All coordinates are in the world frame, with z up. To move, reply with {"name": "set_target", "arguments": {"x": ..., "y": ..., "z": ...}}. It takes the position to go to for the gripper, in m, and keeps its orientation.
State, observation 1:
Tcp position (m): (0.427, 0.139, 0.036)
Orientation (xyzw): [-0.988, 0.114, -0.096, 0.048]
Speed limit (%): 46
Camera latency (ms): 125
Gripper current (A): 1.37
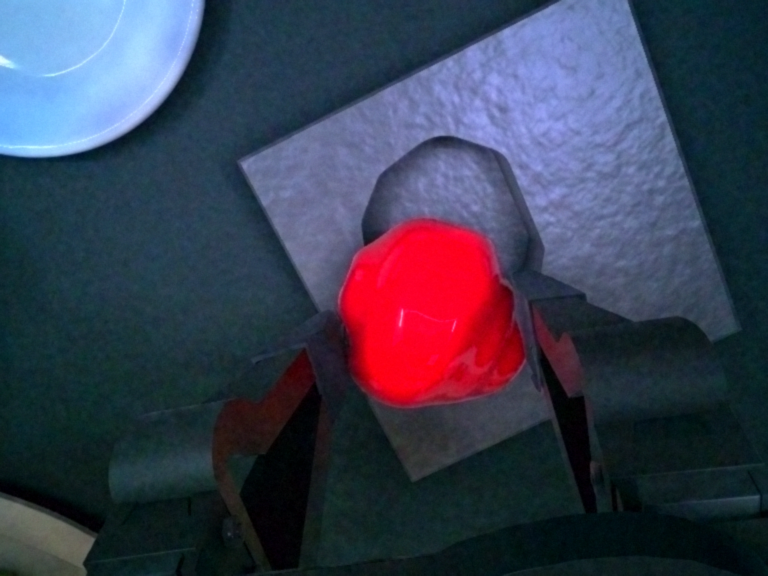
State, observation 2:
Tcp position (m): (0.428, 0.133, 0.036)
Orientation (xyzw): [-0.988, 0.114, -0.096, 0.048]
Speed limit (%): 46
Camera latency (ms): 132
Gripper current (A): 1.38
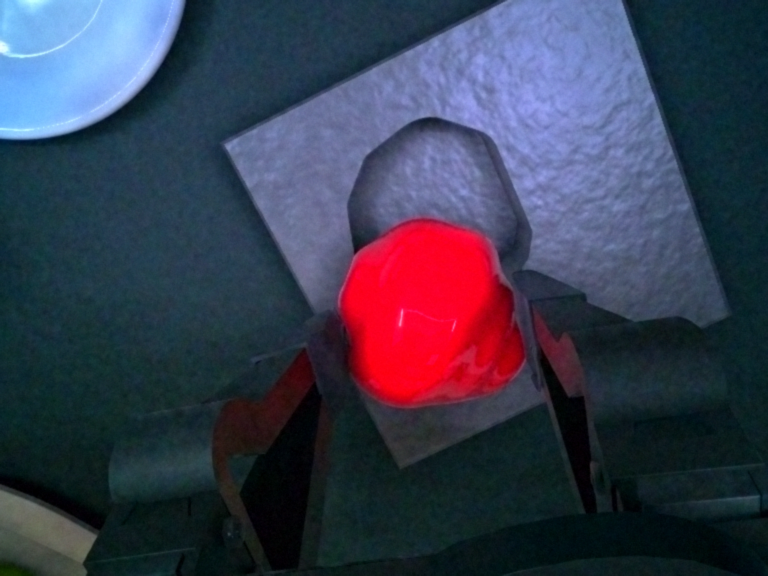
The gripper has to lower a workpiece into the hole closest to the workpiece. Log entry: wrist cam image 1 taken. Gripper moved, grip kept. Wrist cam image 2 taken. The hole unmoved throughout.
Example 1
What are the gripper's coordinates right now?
(0.428, 0.133, 0.036)

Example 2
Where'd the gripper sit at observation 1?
(0.427, 0.139, 0.036)
